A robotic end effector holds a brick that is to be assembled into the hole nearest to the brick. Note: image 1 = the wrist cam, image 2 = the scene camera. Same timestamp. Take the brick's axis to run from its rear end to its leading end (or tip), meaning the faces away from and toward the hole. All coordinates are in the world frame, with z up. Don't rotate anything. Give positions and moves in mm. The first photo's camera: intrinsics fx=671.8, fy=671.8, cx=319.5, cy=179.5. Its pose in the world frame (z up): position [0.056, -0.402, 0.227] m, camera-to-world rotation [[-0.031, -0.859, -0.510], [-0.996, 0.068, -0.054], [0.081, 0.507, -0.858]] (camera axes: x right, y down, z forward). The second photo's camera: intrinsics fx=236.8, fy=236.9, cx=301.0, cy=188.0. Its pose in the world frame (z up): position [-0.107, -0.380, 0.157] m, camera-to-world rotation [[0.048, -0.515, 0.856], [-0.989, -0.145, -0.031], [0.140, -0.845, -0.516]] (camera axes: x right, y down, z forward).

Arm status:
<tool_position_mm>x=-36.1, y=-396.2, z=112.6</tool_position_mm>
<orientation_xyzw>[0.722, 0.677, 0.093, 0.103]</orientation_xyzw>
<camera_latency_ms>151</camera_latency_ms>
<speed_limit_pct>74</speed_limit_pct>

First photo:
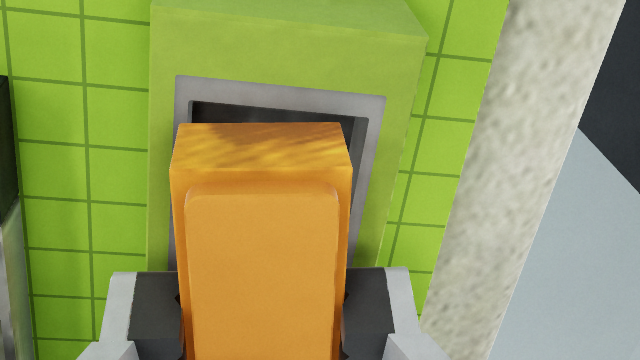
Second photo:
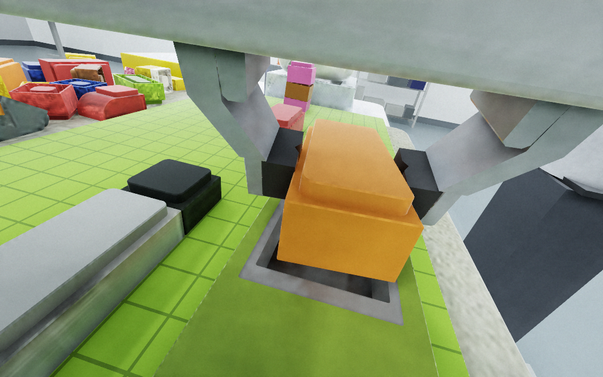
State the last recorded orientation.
[0.722, 0.677, 0.093, 0.103]
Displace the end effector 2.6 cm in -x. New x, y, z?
x=-62.1, y=-396.2, z=112.6
